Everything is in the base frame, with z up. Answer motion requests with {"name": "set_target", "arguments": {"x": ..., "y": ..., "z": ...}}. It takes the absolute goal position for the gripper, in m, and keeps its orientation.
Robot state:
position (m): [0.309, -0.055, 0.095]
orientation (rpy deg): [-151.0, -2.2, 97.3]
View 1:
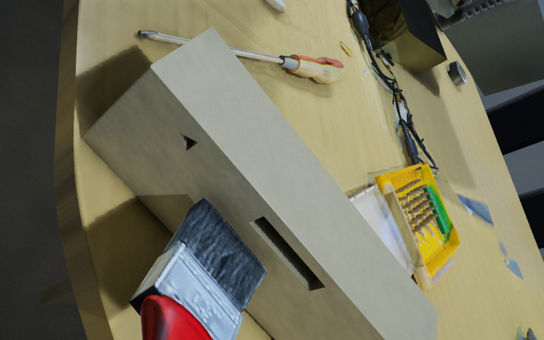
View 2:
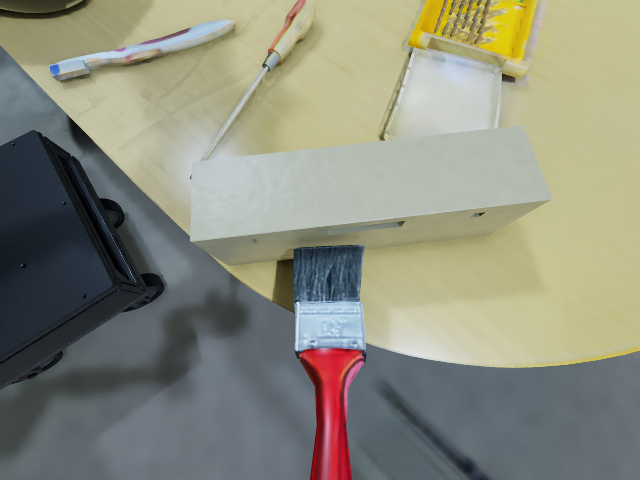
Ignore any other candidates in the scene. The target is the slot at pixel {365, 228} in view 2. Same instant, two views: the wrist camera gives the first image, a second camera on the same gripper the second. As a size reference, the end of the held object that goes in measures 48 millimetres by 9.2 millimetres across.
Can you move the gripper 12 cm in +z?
{"name": "set_target", "arguments": {"x": 0.309, "y": -0.055, "z": 0.215}}
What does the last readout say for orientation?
[-151.0, -2.2, 97.3]
